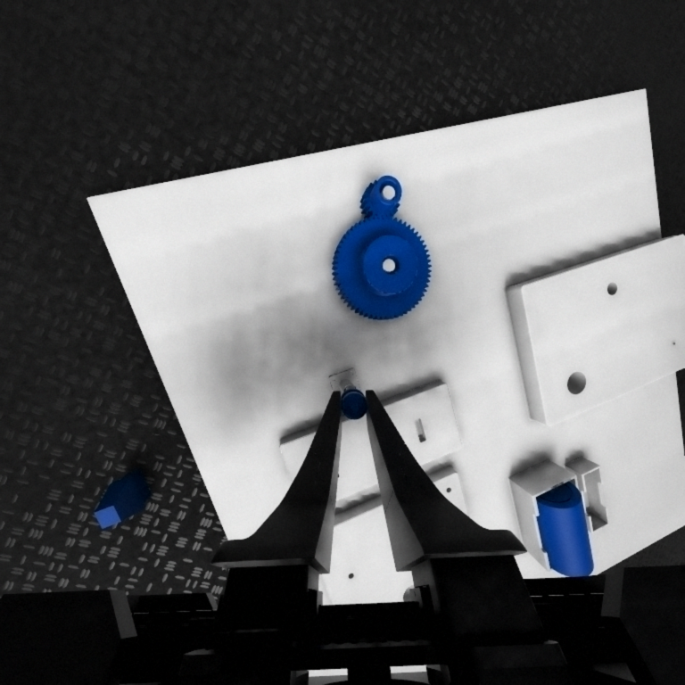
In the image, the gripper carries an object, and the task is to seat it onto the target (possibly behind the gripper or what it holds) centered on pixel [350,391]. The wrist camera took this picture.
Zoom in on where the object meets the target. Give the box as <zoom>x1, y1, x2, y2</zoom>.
<zoom>300, 360, 400, 460</zoom>
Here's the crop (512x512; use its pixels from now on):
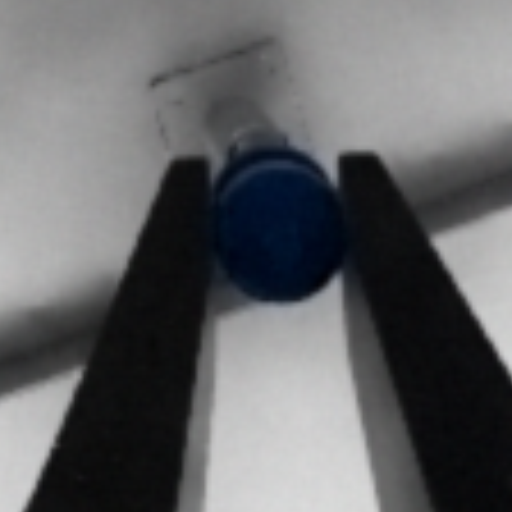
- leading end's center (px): [271, 209]
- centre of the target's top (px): [259, 159]
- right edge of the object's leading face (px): [337, 207]
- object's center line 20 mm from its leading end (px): [285, 247]
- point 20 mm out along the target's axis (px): [302, 216]
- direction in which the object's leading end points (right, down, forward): [-0.02, 0.06, 1.00]
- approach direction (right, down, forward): [-0.18, -0.09, 0.98]
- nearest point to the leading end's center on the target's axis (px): [266, 170]
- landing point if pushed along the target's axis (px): [264, 197]
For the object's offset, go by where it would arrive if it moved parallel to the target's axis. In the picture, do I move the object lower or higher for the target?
Move it higher in the picture.
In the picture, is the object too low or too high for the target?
It's too low in the picture.
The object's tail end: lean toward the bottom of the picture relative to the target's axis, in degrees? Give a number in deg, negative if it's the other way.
-8
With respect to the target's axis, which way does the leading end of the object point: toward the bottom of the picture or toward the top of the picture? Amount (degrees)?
down, 8°
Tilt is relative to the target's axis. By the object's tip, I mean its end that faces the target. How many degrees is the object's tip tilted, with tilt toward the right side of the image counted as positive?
9°
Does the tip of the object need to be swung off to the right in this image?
No.
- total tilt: 12°
